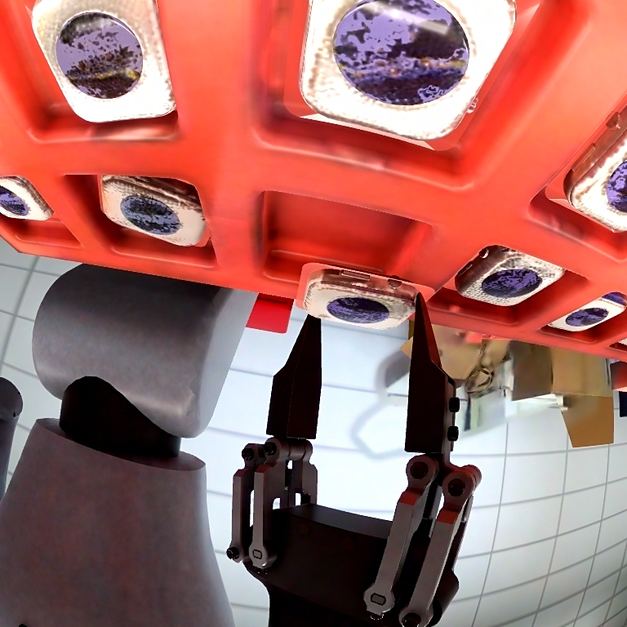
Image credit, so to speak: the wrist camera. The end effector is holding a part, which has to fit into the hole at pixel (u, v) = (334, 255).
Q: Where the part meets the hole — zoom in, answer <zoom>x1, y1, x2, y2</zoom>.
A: <zoom>230, 110, 600, 480</zoom>
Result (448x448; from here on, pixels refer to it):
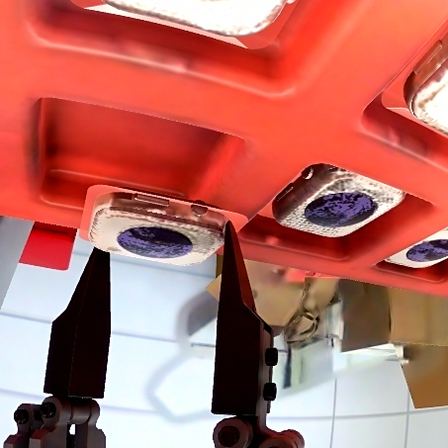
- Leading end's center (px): (157, 218)
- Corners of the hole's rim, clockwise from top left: (26, 95), (258, 142), (188, 228), (34, 201)
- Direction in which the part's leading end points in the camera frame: [0.15, -0.92, 0.37]
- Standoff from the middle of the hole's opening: 1.3 mm
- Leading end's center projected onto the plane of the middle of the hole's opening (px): (157, 215)
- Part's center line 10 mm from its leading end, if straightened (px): (155, 244)
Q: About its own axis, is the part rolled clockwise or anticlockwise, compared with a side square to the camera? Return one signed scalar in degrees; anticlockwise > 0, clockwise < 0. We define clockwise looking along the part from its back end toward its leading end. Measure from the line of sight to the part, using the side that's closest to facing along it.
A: -12
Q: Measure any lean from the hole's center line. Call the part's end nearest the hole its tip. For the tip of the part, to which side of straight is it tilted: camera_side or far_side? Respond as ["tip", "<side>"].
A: ["tip", "far_side"]
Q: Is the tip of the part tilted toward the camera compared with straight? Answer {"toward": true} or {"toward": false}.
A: {"toward": false}
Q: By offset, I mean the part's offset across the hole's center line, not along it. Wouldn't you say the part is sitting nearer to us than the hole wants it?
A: No
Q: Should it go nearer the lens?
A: Yes
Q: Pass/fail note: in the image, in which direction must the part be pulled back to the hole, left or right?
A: Left
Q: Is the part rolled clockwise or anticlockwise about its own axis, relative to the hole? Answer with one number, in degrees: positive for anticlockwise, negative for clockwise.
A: -1
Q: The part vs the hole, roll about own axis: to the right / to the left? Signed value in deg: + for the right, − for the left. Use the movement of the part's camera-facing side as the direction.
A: 1
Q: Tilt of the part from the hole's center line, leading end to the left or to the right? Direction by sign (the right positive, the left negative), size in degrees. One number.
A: 0
